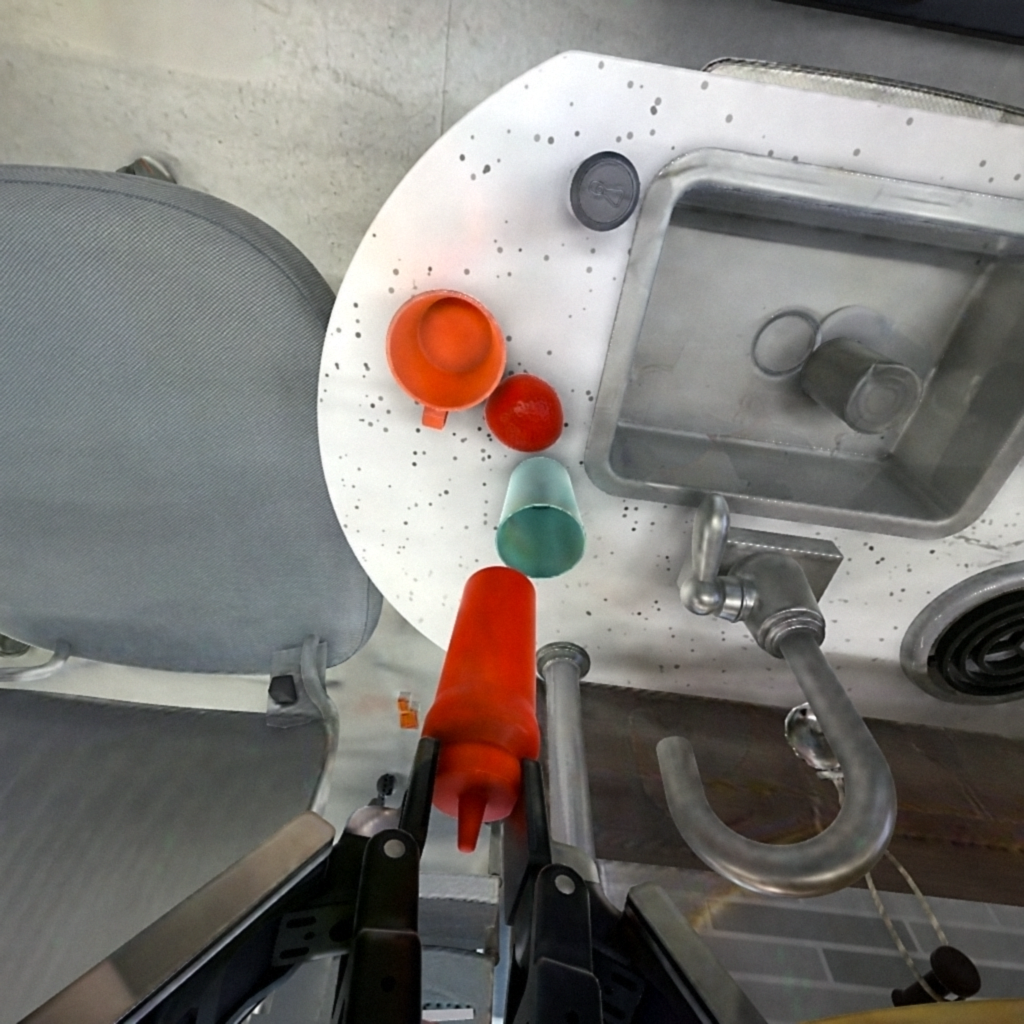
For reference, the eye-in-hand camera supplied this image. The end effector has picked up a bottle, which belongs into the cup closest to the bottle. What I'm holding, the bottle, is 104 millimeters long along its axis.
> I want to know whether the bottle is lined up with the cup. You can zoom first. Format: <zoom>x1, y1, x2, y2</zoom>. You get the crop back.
<zoom>240, 300, 770, 830</zoom>
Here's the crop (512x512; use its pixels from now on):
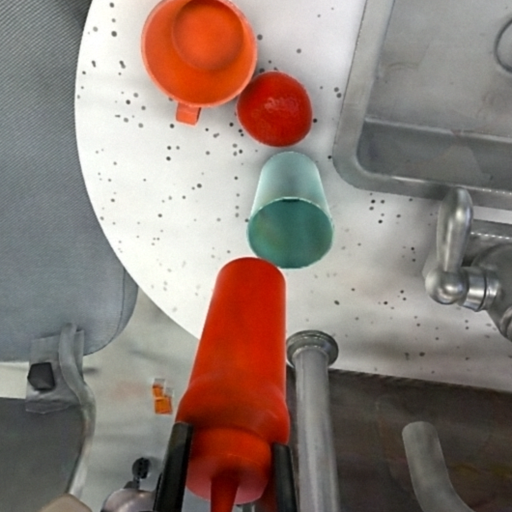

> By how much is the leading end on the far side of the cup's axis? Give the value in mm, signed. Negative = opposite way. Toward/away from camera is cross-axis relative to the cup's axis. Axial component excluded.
-12

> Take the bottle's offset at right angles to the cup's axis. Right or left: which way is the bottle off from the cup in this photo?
It's off to the left.

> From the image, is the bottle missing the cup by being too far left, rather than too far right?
Yes

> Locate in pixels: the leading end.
(251,283)

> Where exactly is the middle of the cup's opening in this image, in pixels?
(290,235)

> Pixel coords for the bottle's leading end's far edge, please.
(251,308)

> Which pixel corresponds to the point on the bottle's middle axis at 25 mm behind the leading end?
(245,323)

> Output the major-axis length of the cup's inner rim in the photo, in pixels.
84

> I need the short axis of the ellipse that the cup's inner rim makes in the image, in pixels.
69

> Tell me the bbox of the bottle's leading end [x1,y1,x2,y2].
[216, 255, 286, 308]

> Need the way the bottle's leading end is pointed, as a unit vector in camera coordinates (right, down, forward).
[0.07, -0.53, 0.85]

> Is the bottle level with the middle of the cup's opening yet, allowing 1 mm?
no

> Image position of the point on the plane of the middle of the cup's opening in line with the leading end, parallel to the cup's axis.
(257,215)

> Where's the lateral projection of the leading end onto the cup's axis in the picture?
(291,304)

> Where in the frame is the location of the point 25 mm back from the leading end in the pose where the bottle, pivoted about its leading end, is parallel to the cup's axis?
(247,323)
